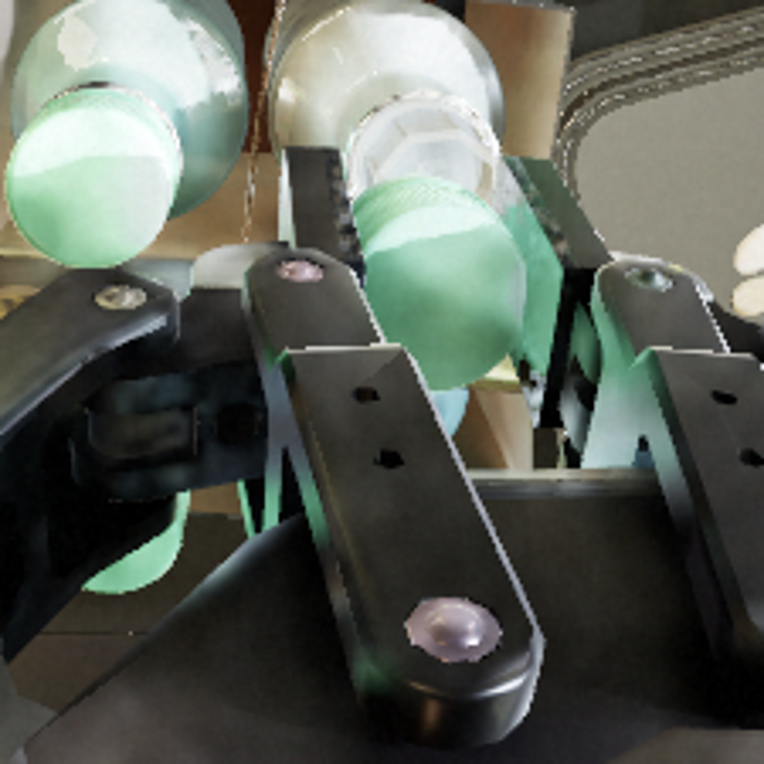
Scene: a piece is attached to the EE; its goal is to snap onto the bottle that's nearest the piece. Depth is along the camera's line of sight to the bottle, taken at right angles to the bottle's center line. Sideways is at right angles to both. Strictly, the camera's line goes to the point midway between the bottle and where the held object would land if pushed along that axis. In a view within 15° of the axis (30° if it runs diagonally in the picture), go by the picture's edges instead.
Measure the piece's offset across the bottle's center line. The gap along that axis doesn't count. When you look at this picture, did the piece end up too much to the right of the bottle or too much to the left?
left

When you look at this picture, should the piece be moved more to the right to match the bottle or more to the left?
right

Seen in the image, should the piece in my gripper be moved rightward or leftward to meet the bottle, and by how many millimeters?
Rightward, 8.0 mm

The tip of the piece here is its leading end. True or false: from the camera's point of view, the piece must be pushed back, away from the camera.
False
